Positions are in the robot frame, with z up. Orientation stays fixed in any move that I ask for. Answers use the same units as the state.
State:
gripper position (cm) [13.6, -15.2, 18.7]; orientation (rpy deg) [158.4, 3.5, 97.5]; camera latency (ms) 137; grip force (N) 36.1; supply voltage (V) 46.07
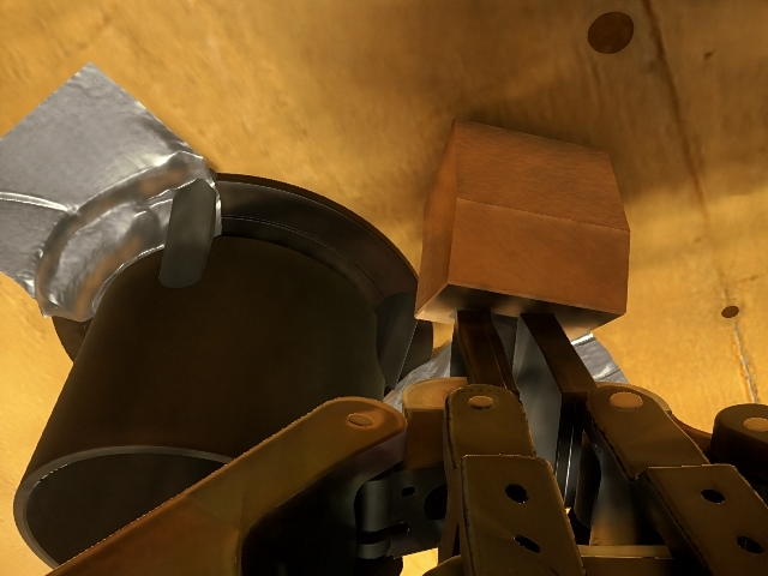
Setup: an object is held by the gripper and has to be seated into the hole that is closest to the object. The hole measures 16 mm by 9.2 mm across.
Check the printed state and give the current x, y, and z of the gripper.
[13.6, -15.2, 18.7]
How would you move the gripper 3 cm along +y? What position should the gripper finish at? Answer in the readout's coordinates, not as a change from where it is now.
[13.6, -12.2, 18.7]
